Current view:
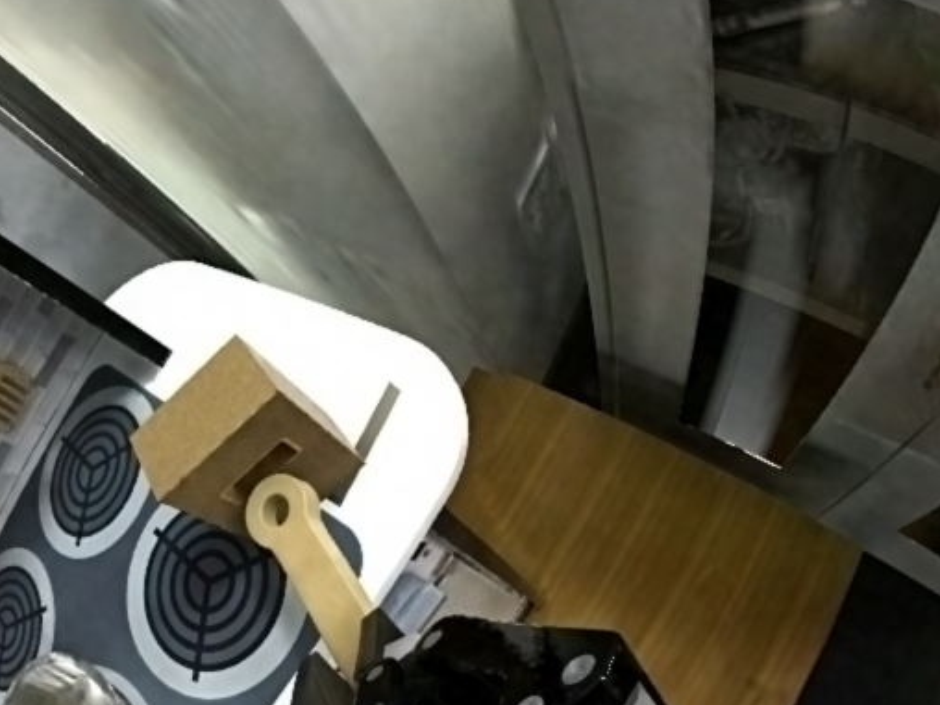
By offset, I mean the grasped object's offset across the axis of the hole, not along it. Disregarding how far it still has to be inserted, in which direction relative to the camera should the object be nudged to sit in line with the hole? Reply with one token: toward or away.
toward
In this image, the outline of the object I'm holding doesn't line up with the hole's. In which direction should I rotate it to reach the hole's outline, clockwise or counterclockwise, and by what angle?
Clockwise, 6°.
